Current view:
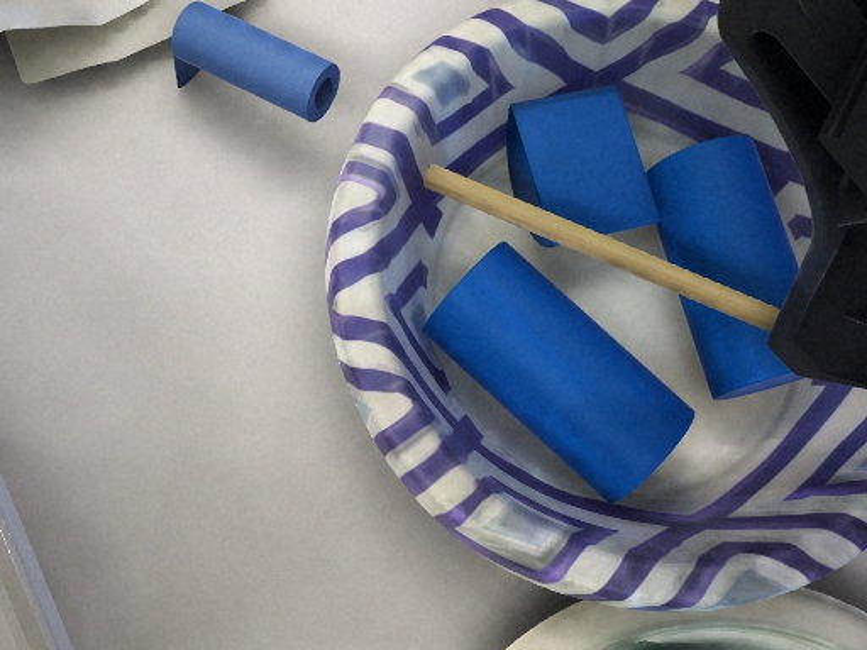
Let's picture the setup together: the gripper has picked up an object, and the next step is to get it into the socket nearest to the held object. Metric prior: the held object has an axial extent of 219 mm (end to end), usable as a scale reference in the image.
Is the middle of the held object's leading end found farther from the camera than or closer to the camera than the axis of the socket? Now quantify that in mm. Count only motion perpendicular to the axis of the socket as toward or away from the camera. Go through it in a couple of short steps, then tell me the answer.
Leading end at (428, 175), socket at (323, 93)
Gap along the axis ≈ 31.1 mm
Pushed straight in, it lands at (316, 121)
Its miss has a component of 5.1 px farther from the camera
Scale that way ≈ 1.64 px/mm
Offset = 5.1 / 1.64 = 3.1 mm
Answer: 3.1 mm farther
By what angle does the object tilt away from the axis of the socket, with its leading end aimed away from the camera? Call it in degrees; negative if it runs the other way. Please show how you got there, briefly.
If it were straight, the object would be seen about 74° from end-on
It's seen about 68° from end-on
Its rear end leans 74 - 68 = 6° closer to the camera, so its leading end points farther from the camera
Answer: +6
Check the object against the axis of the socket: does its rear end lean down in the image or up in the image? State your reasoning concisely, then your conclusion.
Leading end at (428, 175)
50 mm back along its center line: (622, 257)
If it were straight, that would be at (620, 267)
The difference has a component of 10.7 px up in the image
At about 4.52 px/mm, that's 10.7 / 4.52 = 2.4 mm
Its rear end leans asin(2.4 / 50) = 3° that way, so its leading end points down in the image
Answer: up
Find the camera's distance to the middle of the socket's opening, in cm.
24.2 cm
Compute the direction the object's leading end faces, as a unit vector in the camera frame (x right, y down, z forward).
[-0.86, -0.41, 0.31]
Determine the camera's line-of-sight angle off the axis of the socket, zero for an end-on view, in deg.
67
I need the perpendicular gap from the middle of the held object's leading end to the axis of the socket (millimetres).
7.5
